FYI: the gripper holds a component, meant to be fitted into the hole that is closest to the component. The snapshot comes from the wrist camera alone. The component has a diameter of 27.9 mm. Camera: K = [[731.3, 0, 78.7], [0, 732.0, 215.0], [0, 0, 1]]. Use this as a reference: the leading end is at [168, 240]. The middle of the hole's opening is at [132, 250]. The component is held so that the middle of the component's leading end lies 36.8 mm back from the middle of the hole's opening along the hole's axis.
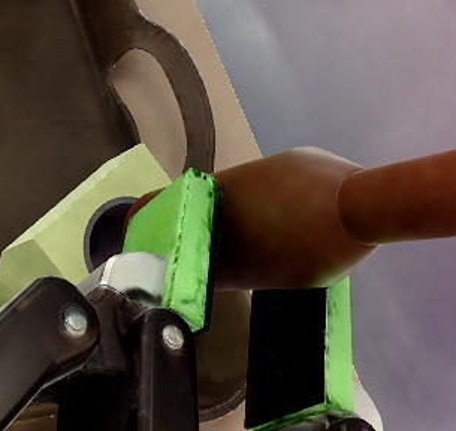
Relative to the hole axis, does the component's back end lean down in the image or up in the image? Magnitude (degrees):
4° down

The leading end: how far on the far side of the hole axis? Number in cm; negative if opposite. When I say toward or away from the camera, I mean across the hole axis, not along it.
-1.1

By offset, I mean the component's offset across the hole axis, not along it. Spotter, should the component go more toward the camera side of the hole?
No

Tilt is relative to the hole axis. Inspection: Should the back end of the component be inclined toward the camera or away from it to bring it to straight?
The back end should be inclined 4° away from the camera.

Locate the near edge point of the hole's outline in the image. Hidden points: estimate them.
[91, 263]

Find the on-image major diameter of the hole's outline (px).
98

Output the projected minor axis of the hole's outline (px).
83

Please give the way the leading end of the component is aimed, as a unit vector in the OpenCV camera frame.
[-0.38, 0.11, 0.92]

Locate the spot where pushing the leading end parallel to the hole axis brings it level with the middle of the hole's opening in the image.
[105, 259]

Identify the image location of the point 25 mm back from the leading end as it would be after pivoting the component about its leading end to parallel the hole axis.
[224, 223]
